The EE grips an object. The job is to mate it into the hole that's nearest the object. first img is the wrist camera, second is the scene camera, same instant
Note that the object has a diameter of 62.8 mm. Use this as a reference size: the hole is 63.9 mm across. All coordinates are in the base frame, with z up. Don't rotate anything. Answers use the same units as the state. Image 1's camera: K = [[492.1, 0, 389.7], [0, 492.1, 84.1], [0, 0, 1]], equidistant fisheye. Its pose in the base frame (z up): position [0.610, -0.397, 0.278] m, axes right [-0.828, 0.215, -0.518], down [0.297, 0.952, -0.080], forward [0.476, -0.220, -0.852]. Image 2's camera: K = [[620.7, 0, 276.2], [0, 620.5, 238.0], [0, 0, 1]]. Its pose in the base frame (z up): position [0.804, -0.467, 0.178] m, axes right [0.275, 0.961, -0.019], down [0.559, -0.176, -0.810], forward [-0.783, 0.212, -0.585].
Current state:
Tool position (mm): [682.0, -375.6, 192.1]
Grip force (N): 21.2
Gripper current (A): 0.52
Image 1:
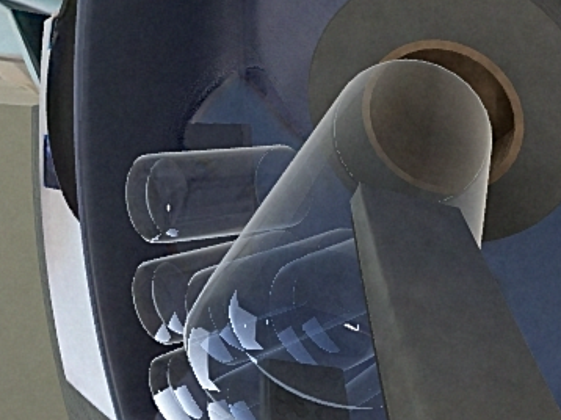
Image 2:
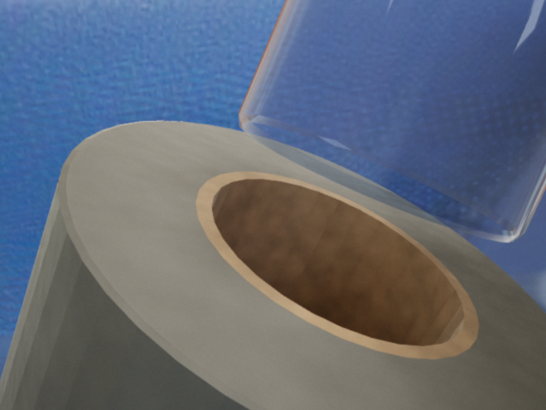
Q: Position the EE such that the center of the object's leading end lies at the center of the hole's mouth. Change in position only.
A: [-4.0, -5.3, -21.2]

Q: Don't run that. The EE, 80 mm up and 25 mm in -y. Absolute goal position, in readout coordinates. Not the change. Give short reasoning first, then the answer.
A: Now at [682.0, -375.6, 192.1]
Move by [0.0, -25.0, 80.0]
x: 682.0 + 0.0 = 682.0
y: -375.6 - 25.0 = -400.6
z: 192.1 + 80.0 = 272.1
So: [682.0, -400.6, 272.1]

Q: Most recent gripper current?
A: 0.52 A
